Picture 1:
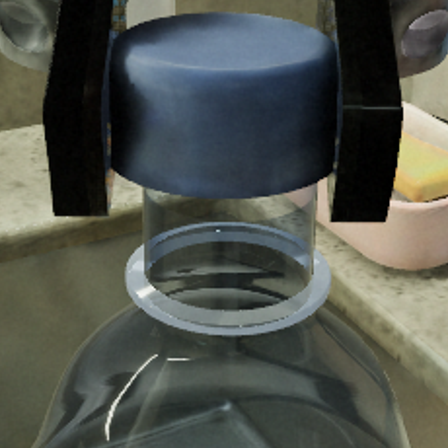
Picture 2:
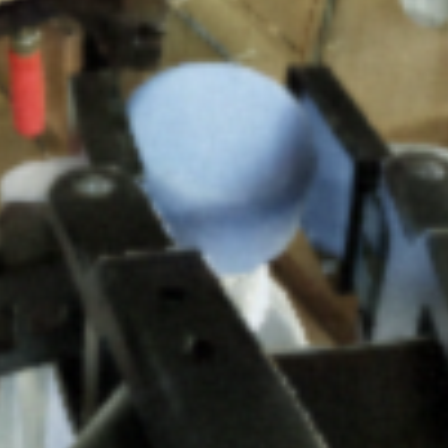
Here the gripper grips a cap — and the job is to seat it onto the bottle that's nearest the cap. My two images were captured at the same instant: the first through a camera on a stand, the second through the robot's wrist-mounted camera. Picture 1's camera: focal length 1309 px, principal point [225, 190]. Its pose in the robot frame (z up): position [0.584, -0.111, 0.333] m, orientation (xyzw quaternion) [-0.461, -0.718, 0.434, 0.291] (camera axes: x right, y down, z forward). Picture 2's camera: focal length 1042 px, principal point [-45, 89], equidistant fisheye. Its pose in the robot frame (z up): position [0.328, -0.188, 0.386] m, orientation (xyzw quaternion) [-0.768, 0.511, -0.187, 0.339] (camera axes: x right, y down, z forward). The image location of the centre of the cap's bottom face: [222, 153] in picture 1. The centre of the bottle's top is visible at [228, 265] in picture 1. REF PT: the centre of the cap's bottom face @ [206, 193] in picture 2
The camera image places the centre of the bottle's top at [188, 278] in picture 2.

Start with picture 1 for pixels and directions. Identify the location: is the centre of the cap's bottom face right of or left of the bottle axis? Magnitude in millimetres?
1.2 mm left
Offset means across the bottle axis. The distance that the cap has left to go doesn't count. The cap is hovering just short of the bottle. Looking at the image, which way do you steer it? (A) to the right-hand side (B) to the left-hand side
A
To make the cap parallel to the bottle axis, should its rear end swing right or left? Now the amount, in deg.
0 deg
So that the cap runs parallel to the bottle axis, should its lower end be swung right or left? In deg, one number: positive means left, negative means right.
0
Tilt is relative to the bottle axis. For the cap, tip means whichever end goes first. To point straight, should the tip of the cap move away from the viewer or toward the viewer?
away
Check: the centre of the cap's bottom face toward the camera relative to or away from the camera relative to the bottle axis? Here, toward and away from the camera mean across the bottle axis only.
toward
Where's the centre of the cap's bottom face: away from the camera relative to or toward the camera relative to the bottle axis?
toward
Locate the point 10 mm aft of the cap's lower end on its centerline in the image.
[223, 82]
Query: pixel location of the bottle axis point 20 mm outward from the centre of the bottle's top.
[231, 139]
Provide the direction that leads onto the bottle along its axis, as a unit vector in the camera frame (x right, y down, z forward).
[-0.02, 0.89, 0.45]
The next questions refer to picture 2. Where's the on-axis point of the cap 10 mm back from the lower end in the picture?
[214, 155]
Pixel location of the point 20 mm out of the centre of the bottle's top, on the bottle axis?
[202, 206]
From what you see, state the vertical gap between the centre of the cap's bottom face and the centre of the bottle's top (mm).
19.3
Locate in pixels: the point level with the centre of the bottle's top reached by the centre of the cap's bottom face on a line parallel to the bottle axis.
[192, 263]
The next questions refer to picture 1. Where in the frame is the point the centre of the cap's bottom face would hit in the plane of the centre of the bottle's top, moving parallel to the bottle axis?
[219, 276]
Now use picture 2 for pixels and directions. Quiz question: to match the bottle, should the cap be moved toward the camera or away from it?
Toward it
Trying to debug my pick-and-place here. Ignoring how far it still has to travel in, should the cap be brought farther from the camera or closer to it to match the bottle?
Closer
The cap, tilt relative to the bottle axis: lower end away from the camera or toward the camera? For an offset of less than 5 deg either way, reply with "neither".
neither
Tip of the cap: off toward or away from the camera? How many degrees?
Away, 4°
